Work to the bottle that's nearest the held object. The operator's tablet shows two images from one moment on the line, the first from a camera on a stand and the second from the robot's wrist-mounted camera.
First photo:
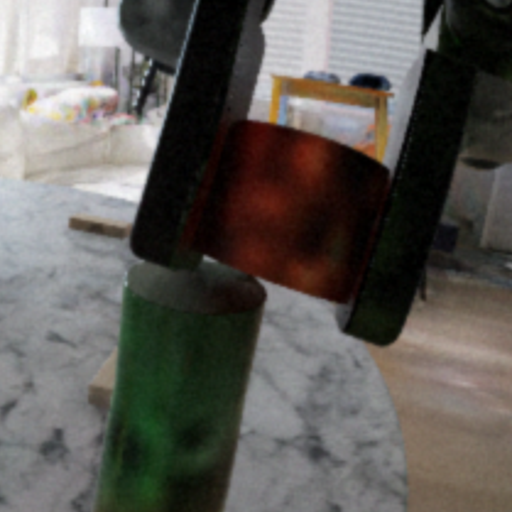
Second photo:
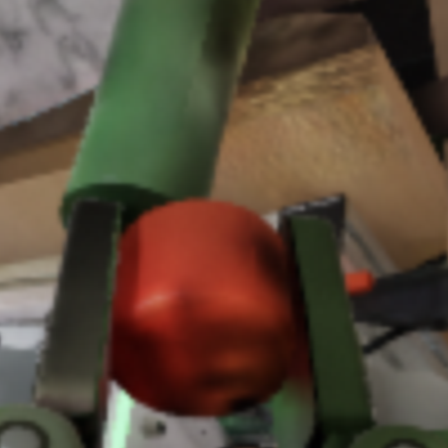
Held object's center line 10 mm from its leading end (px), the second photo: (202, 317)
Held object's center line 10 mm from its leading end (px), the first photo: (295, 205)
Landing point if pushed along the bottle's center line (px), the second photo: (205, 245)
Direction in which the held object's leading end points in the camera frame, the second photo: [-0.02, -0.42, 0.91]
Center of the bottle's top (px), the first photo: (195, 282)
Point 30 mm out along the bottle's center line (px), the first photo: (218, 73)
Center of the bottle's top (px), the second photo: (130, 229)
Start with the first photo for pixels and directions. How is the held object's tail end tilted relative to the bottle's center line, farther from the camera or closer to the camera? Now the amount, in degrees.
15° farther
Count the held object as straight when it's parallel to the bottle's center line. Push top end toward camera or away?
toward
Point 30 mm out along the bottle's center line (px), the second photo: (81, 418)
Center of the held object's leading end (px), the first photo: (273, 274)
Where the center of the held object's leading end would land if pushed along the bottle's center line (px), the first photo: (268, 299)
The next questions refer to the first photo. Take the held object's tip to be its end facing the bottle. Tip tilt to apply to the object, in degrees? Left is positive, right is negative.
-10°
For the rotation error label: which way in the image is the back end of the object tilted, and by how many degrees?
Right, 10°
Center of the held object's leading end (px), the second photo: (201, 267)
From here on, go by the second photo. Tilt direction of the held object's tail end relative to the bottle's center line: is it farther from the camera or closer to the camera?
Closer
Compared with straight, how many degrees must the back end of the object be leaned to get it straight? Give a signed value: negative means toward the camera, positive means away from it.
+16°
